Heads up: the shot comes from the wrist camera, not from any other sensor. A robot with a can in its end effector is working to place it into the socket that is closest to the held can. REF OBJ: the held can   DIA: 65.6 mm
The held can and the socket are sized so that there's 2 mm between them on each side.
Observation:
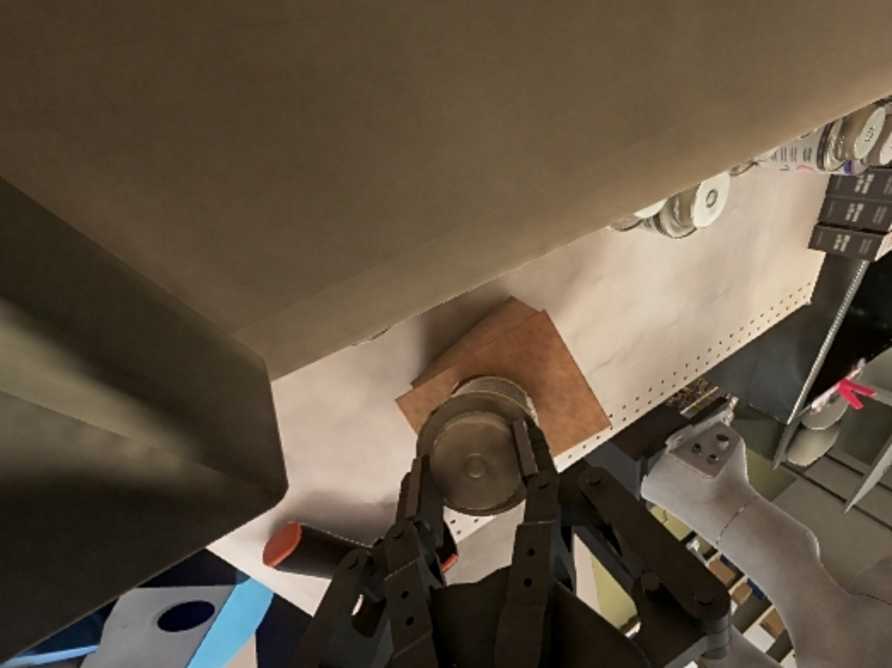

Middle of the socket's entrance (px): [485, 421]
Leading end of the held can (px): [491, 421]
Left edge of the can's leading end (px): [445, 421]
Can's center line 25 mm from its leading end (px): [488, 429]
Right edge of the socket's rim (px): [533, 422]
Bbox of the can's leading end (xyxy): [446, 375, 538, 466]
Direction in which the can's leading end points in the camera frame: [0.04, -0.13, 0.99]
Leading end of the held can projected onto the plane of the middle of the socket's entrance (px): [492, 419]

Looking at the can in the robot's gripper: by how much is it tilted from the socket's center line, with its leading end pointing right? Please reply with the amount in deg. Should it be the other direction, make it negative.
-1

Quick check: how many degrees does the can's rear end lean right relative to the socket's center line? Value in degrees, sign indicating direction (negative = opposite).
1
